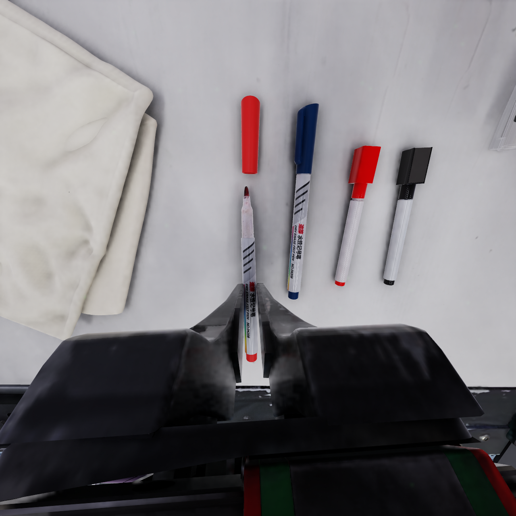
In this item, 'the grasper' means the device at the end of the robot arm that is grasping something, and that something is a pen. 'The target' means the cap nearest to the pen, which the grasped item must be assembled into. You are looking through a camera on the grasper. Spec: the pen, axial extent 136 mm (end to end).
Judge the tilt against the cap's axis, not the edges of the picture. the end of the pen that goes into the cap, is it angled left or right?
left
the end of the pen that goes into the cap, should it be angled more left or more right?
right
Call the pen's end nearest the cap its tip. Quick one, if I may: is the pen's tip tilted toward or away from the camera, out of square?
Away
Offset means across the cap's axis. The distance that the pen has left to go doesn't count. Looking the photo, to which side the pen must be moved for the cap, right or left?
Right
